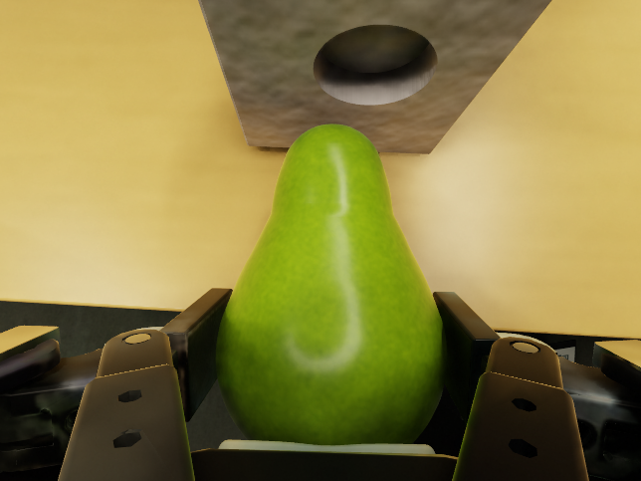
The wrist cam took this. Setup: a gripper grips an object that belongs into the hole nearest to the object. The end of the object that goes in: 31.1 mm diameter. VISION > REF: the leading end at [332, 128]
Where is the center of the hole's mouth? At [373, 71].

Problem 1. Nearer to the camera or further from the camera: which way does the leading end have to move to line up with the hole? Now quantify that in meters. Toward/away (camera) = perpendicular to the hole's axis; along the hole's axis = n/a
0.0096 m nearer
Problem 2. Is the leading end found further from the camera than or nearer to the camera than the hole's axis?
further
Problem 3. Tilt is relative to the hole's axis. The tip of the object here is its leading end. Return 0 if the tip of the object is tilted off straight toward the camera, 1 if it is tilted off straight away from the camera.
0
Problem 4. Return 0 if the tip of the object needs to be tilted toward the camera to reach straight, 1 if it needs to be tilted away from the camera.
1
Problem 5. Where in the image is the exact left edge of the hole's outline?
[312, 72]
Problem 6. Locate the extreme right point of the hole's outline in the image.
[436, 69]
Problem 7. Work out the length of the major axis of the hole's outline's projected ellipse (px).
124
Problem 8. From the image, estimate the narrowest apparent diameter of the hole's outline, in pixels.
80
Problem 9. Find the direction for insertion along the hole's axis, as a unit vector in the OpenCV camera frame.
[0.01, -0.98, 0.21]
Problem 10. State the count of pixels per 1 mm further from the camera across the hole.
2.2
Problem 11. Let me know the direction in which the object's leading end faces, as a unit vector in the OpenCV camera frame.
[0.00, -1.00, 0.03]
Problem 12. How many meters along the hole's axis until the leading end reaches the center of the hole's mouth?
0.0128 m
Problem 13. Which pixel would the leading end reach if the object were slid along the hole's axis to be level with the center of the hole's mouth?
[333, 91]
